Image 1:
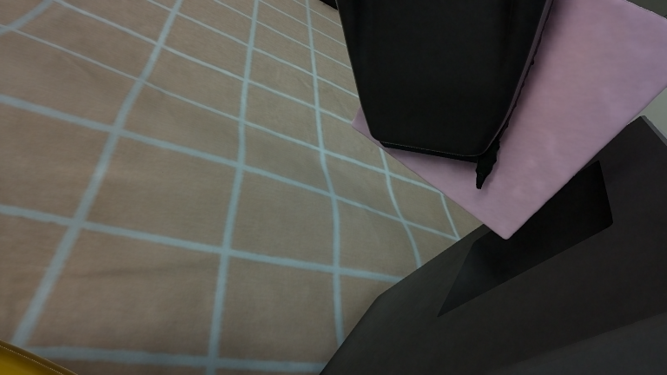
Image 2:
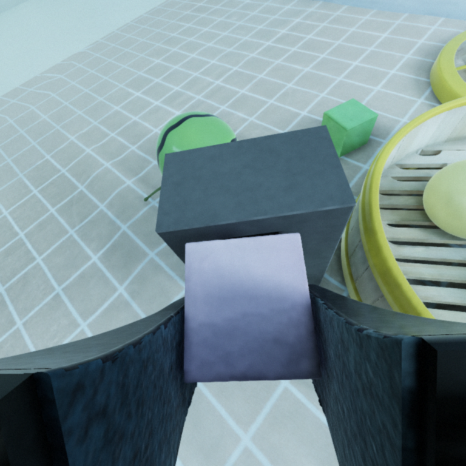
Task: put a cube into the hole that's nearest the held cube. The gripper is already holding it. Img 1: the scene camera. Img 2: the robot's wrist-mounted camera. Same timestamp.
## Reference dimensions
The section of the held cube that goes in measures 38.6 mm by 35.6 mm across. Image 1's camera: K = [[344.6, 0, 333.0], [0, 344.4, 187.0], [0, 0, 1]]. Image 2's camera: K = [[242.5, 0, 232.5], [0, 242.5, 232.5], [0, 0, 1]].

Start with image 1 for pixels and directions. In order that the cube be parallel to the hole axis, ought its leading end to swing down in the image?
Yes

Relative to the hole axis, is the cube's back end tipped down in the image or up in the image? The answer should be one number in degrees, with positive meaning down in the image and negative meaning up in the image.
+9

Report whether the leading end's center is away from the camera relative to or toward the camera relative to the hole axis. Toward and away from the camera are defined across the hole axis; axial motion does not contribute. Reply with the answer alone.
Toward

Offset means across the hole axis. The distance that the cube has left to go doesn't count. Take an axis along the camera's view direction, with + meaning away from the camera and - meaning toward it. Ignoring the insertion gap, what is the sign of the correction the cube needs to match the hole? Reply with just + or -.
+

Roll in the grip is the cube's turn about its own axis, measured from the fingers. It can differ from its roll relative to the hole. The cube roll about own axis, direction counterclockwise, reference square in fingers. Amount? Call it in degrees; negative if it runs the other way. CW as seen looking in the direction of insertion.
+1

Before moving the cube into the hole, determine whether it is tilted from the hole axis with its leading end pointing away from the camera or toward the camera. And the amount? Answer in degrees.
Toward, 5°

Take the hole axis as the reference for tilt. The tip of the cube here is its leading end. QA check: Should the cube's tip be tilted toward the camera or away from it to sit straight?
The tip should be tilted 5° away from the camera.

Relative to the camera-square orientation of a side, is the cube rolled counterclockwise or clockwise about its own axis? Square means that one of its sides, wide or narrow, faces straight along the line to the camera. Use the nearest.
Clockwise

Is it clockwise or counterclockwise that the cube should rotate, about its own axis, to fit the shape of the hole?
Counterclockwise

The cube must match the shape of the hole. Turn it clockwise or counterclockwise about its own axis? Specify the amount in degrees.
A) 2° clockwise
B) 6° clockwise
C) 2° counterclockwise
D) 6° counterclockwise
C

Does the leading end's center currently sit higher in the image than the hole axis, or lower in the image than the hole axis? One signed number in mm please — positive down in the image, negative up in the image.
-23.5
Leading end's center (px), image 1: (591, 137)
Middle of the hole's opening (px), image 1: (519, 236)
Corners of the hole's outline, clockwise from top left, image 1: (472, 242), (599, 159), (614, 224), (436, 318)
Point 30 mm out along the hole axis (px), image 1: (428, 146)
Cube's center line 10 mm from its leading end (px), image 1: (543, 108)
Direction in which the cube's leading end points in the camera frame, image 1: [0.73, 0.62, -0.28]
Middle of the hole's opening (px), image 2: (246, 256)
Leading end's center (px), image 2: (245, 251)
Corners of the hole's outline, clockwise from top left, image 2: (197, 242), (285, 230), (284, 267), (218, 274)
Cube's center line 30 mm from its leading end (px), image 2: (251, 337)
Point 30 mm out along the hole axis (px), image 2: (251, 320)
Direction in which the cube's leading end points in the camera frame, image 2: [-0.05, -0.94, 0.34]
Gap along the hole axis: 9.5 mm
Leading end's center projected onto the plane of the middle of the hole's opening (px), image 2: (243, 230)
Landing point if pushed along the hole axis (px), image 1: (631, 173)

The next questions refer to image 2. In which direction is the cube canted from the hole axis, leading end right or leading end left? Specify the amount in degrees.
Right, 1°
